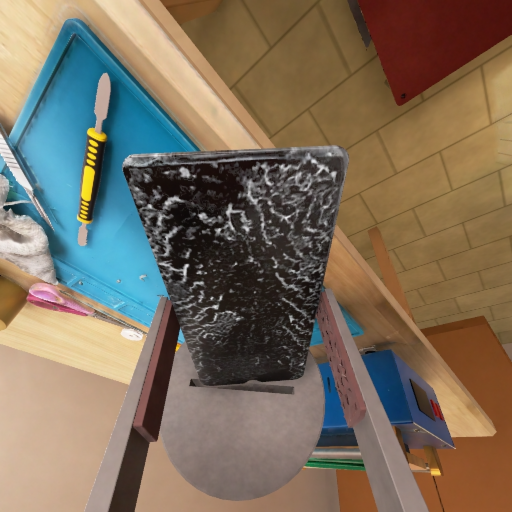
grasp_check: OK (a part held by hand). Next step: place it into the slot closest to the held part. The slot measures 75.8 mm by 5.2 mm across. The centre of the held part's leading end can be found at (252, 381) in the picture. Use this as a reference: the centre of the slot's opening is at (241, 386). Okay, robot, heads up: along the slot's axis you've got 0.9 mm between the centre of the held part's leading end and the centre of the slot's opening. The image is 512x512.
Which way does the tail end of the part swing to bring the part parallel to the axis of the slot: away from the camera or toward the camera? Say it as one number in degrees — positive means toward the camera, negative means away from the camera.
+7

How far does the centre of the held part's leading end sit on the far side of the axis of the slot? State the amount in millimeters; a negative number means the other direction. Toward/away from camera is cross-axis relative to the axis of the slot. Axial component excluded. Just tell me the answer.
+1.6

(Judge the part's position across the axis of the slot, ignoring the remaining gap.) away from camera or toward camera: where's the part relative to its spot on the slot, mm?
away from camera, 1.6 mm

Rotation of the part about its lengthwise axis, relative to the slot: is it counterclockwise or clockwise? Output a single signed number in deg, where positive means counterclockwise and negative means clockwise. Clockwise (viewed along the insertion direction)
+8

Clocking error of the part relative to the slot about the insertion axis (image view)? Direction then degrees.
CCW 8 deg
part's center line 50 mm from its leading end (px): (250, 344)
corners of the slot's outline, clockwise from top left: (190, 378), (294, 386), (294, 394), (189, 386)
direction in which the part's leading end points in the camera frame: [0.02, 0.77, 0.64]
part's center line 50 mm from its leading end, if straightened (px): (250, 353)
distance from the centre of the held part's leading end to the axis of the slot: 8.6 mm
